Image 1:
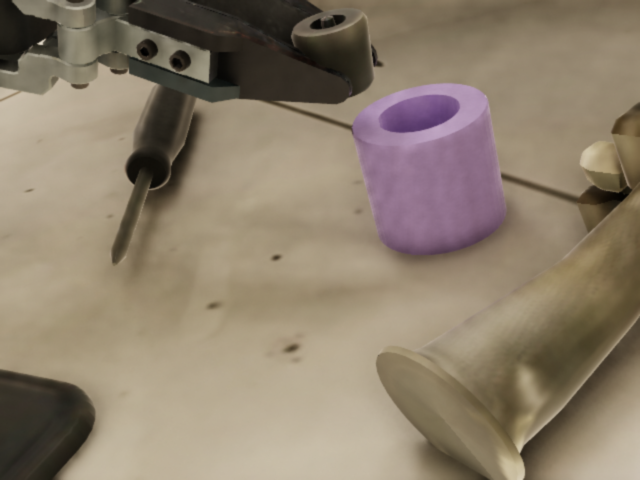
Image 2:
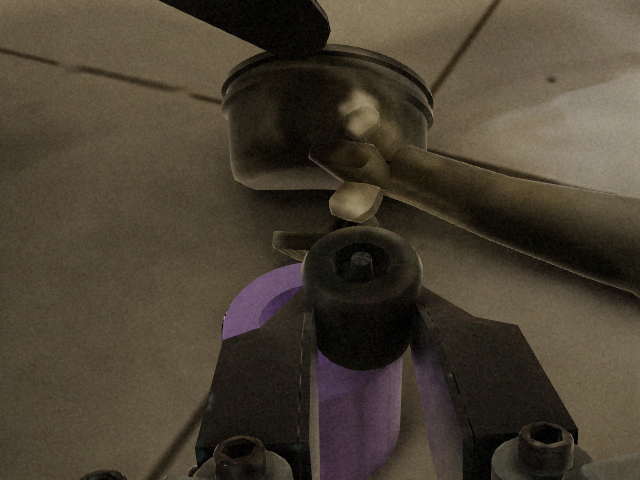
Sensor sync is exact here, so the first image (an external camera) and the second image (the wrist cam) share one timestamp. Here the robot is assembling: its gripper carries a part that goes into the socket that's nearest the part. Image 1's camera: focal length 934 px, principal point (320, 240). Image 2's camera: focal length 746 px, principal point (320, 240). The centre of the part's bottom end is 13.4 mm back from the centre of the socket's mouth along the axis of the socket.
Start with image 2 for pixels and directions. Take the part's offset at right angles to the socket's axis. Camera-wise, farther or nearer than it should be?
Nearer
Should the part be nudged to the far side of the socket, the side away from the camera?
Yes
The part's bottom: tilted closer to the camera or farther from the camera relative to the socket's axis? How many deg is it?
0°
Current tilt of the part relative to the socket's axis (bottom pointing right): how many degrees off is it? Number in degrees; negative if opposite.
0
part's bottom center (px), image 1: (343, 87)
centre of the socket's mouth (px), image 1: (418, 113)
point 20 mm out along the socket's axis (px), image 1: (404, 46)
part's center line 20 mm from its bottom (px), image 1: (326, 17)
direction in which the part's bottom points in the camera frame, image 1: [0.24, 0.83, 0.50]
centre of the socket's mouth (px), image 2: (311, 323)
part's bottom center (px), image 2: (362, 336)
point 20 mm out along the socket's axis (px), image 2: (306, 255)
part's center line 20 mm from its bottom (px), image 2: (361, 257)
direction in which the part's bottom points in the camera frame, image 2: [0.05, 0.75, 0.66]
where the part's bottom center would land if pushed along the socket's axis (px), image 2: (363, 381)
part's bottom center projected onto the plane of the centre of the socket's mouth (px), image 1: (354, 131)
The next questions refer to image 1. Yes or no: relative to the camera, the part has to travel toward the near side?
No
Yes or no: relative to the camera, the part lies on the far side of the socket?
No
